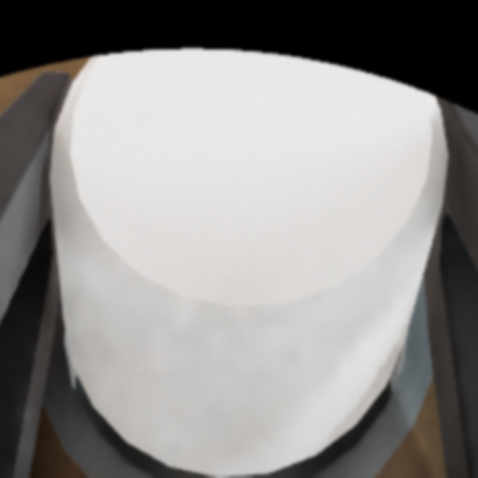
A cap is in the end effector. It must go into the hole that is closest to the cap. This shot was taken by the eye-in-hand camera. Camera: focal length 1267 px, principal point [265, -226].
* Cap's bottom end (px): [238, 283]
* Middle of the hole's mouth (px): [238, 306]
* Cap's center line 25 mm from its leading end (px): [249, 152]
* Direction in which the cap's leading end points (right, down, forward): [-0.05, 0.75, 0.66]
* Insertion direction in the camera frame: [-0.05, 0.79, 0.61]
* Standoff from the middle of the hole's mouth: 5.0 mm
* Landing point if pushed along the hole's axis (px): [237, 308]
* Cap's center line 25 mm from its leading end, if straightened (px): [247, 134]
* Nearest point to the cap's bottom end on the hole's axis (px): [240, 280]
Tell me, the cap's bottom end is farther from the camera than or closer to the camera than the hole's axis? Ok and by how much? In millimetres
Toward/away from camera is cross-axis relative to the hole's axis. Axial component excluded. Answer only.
Closer, 0.3 mm
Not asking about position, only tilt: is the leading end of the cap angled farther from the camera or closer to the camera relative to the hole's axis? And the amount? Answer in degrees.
Farther, 4°
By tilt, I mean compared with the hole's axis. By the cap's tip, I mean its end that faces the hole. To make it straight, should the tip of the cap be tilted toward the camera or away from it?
The tip should be tilted 4° toward the camera.
